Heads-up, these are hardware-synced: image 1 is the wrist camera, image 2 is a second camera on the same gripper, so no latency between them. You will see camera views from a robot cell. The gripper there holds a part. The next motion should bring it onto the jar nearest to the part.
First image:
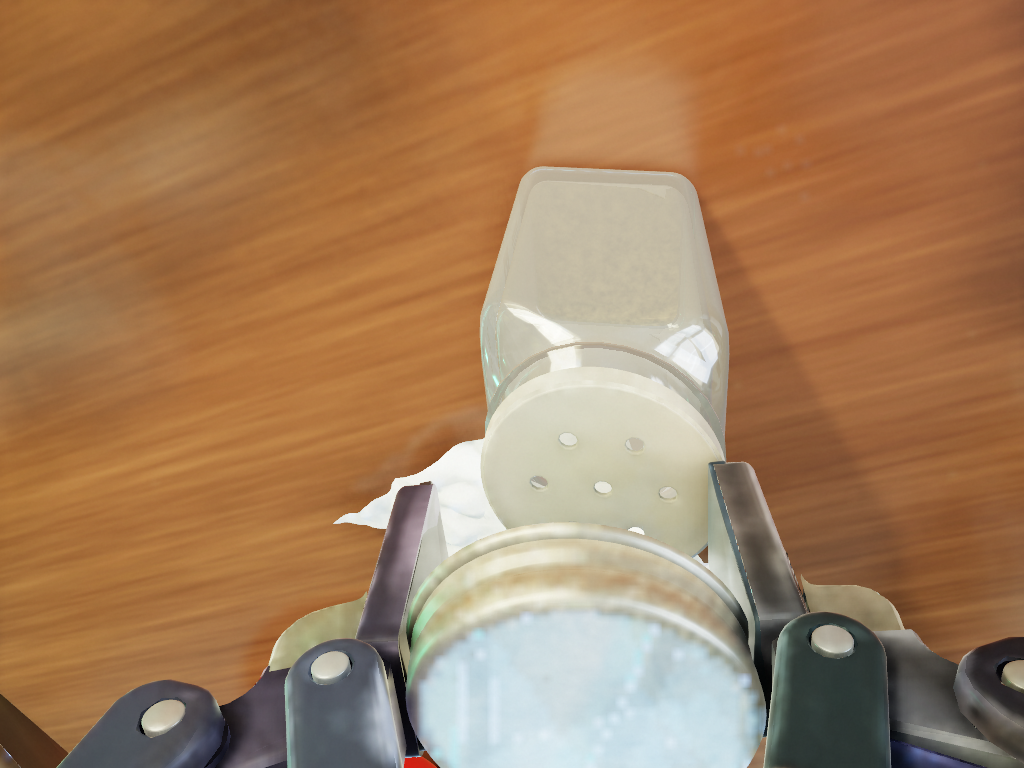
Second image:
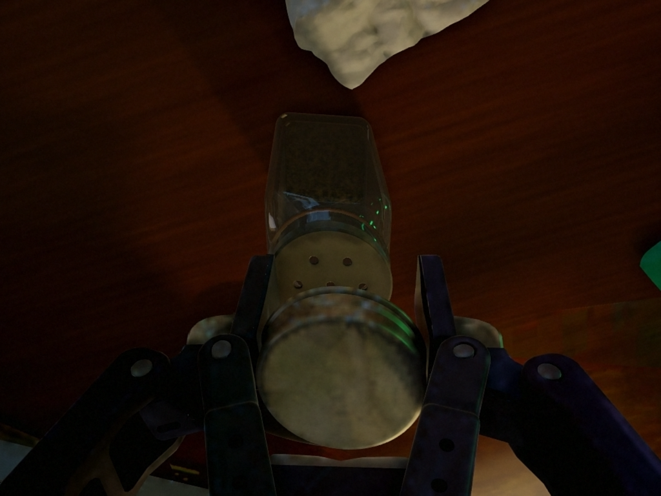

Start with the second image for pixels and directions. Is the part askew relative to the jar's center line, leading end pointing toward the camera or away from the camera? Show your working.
Leading end at [343, 357]
10 mm back along its center line: [343, 382]
If it were straight, that would be at [346, 383]
The difference has a component of 0.7 px toward the camera
At about 2.86 px/mm, that's 0.7 / 2.86 = 0.2 mm
Its back end leans asin(0.2 / 10) = 1° that way, so its leading end points away from the camera
Answer: away

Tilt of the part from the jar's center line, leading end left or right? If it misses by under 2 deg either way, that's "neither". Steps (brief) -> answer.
Leading end at [343, 357]
10 mm back along its center line: [343, 382]
If it were straight, that would be at [346, 383]
The difference has a component of 3.5 px left
At about 3.87 px/mm, that's 3.5 / 3.87 = 0.9 mm
Its back end leans asin(0.9 / 10) = 5° that way, so its leading end points right
Answer: right

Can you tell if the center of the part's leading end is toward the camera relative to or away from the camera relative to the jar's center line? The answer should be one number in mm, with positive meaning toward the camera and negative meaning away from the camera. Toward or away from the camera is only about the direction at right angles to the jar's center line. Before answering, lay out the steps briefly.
The second image: leading end at [343, 357], jar at [330, 286]
The first image: leading end at [579, 649], jar at [604, 488]
Let g be the gap along the axis, d the offset away from the second image's camera, and s the offset to the right in the second image
s ≈ 2.0 mm
In the second image it looks 19.6 mm out along the axis: 0.56 g + 0.83 d - 0.01 s = 19.6
In the first image it looks 21.6 mm out along the axis: 0.64 g - 0.76 d + 0.12 s = 21.6
Solving: g = 34.1 mm, d = 0.6 mm
Answer: -0.6

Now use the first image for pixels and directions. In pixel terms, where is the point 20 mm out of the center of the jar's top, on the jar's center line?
[599, 576]

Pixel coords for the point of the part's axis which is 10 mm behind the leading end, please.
[582, 714]

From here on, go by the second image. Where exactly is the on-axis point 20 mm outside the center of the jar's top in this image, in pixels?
[333, 324]

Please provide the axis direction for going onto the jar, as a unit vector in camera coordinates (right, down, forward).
[-0.05, -0.50, 0.86]

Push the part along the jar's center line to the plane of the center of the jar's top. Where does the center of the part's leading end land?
[336, 287]

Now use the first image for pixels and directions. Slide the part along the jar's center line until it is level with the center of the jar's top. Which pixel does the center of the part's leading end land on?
[591, 486]
